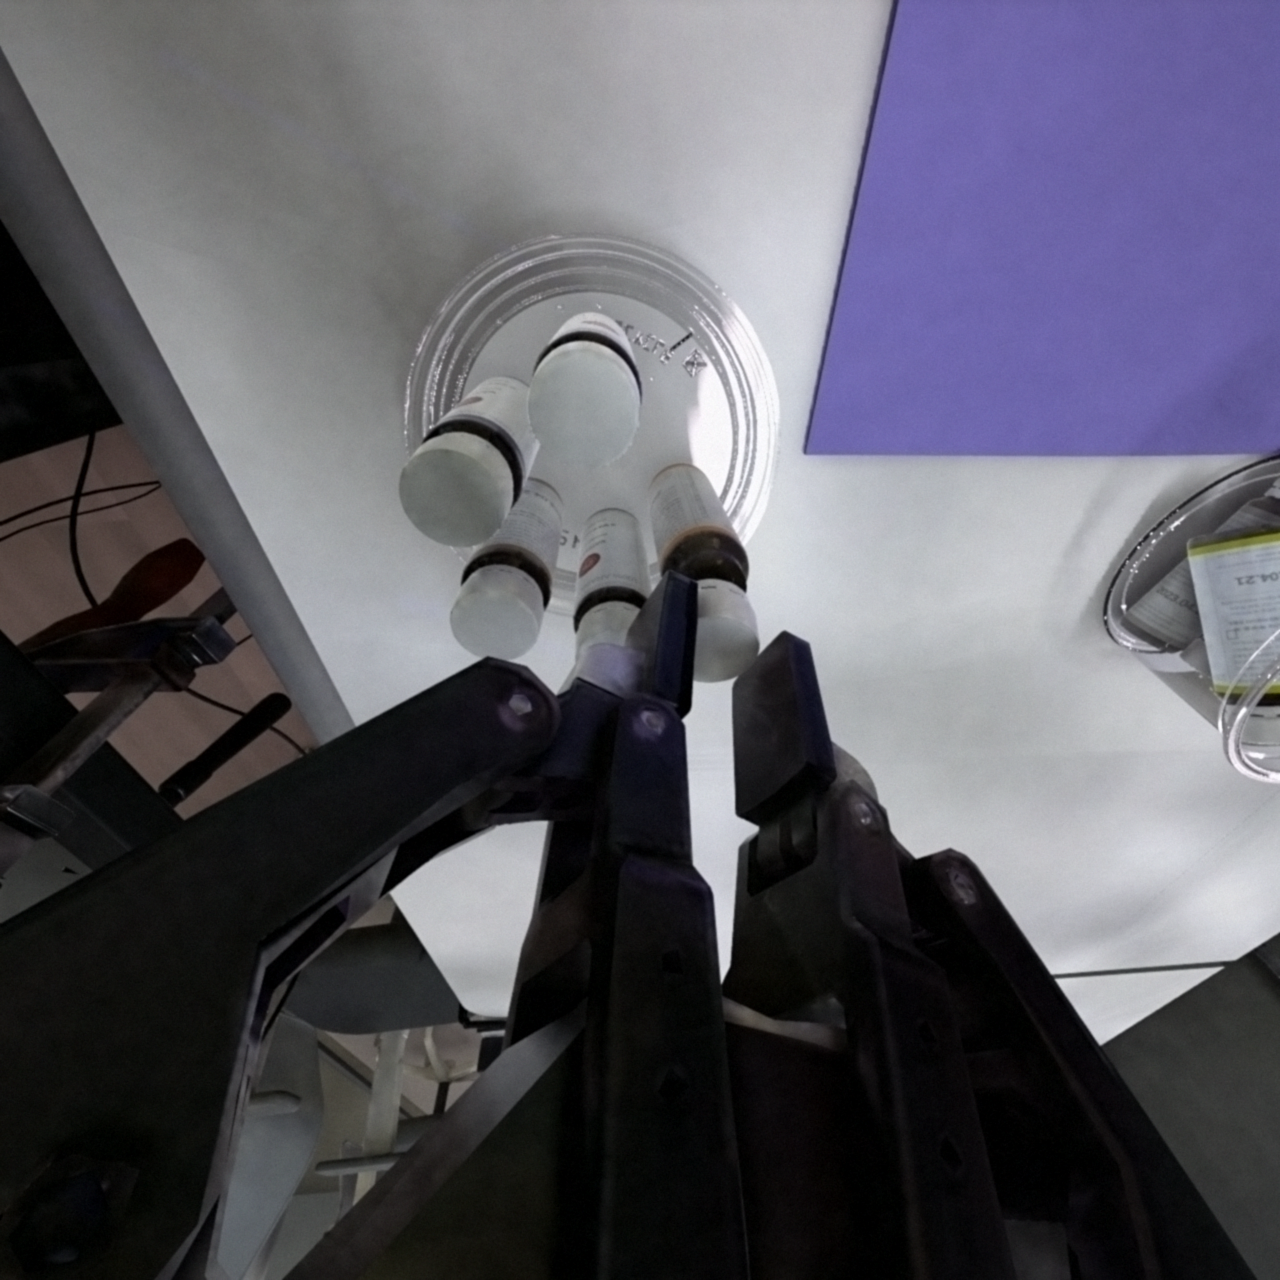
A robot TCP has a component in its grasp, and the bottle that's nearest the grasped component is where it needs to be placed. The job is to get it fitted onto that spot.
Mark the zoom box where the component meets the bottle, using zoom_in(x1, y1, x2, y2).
zoom_in(640, 540, 780, 680)
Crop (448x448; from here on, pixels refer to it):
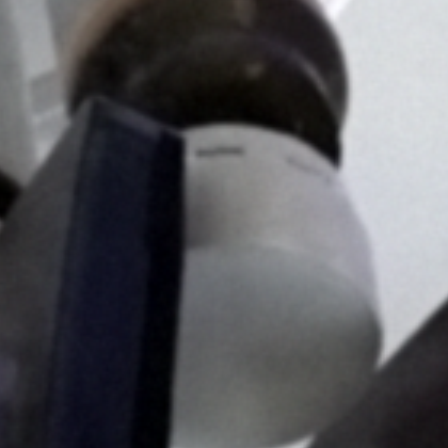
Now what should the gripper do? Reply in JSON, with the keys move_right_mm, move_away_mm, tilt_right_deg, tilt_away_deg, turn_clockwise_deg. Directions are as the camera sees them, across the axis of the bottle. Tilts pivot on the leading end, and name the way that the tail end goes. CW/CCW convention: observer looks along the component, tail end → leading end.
{"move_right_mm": 2.3, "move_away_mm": 0.0, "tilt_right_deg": 8, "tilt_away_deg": -5, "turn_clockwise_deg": 0}
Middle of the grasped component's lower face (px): (218, 234)
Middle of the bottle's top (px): (228, 166)
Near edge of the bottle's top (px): (199, 70)
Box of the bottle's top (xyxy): [115, 65, 343, 260]
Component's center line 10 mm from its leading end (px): (226, 324)
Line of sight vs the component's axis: 40.4°
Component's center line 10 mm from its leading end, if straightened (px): (242, 311)
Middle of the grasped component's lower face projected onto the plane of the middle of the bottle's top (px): (201, 176)
